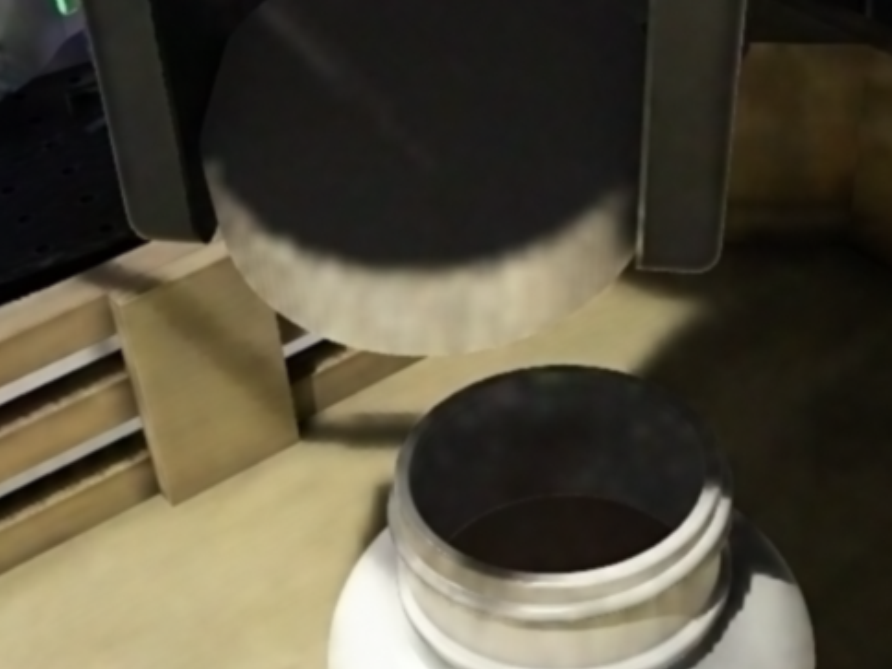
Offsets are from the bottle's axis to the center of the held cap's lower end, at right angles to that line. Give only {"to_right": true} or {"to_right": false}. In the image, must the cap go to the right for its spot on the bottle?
{"to_right": true}
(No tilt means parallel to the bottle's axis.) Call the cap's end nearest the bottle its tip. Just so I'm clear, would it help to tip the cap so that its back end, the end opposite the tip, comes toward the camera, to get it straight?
No
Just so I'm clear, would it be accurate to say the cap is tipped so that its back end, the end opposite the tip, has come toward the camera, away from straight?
Yes
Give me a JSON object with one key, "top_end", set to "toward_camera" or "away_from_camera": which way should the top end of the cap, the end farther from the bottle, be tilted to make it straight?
{"top_end": "away_from_camera"}
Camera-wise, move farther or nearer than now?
Farther
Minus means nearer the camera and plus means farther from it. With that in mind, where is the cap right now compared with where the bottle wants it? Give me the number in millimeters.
-1.4 mm
